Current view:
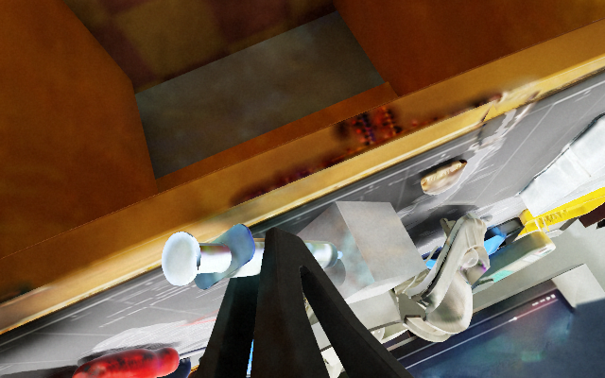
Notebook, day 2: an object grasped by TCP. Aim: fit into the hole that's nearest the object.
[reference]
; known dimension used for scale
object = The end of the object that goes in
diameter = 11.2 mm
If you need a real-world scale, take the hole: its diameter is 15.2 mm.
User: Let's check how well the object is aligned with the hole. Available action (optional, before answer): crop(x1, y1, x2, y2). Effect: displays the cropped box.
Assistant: crop(270, 160, 420, 310)
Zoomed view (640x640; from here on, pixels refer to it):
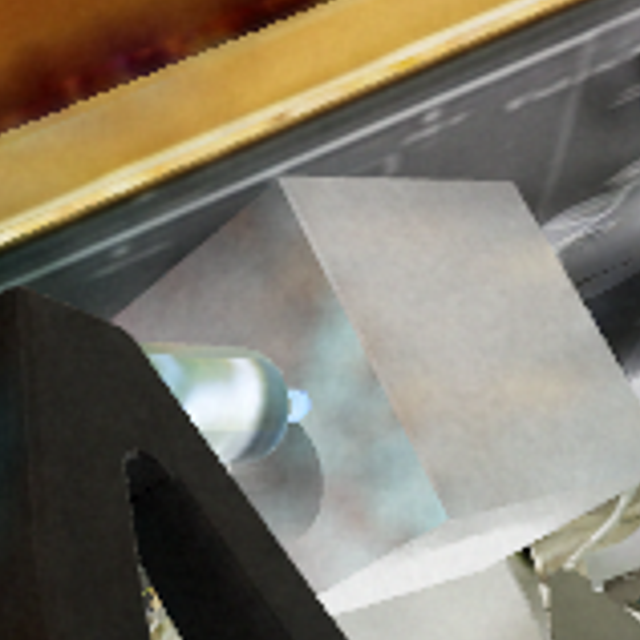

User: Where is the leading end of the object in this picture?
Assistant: (296, 403)

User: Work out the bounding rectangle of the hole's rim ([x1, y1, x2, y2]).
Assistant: [217, 406, 323, 546]

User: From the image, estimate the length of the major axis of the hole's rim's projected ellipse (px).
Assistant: 141 px

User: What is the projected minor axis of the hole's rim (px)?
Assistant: 104 px

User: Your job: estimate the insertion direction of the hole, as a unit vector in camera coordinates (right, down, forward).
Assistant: [0.71, 0.04, 0.70]

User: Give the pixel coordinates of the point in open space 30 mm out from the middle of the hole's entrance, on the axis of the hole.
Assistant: (68, 514)

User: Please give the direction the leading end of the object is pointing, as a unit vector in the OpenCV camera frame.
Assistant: [0.54, 0.14, 0.83]

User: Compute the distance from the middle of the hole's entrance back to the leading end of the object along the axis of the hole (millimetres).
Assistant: 7 mm

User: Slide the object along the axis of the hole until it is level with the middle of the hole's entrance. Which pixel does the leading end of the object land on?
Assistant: (334, 398)

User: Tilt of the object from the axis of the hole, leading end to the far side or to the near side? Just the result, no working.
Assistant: far side

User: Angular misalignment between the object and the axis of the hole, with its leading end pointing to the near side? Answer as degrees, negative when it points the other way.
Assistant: -13

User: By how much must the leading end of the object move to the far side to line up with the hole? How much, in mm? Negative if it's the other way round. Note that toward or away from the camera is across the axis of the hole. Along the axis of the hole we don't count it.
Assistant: 11

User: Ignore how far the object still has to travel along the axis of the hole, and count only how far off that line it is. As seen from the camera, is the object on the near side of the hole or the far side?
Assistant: near
